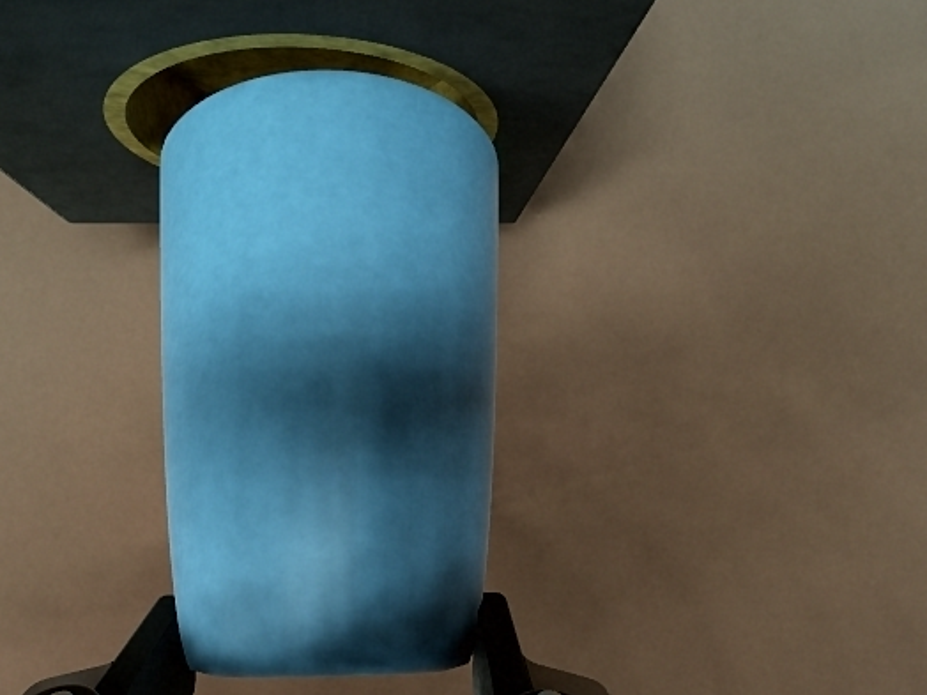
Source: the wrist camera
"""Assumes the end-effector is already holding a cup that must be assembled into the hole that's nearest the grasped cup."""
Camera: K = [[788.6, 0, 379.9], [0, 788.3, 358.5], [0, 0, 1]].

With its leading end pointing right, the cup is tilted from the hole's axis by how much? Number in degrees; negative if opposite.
0
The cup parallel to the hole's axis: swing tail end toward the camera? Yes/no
No
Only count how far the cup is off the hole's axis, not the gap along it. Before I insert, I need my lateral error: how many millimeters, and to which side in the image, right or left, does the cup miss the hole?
6.3 mm, right
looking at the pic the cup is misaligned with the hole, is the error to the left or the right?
to the right
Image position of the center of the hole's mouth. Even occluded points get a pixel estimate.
[305, 134]
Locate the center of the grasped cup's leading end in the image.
[331, 181]
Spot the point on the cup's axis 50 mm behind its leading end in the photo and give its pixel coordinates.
[331, 378]
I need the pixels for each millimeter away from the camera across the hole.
1.7
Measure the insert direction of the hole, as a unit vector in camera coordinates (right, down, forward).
[0.00, -0.99, 0.12]
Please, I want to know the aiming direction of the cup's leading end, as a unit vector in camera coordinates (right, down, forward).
[-0.02, -0.94, 0.34]
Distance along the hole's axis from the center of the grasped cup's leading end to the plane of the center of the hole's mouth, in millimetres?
11.5 mm
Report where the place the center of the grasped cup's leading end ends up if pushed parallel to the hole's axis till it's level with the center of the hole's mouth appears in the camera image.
[331, 135]
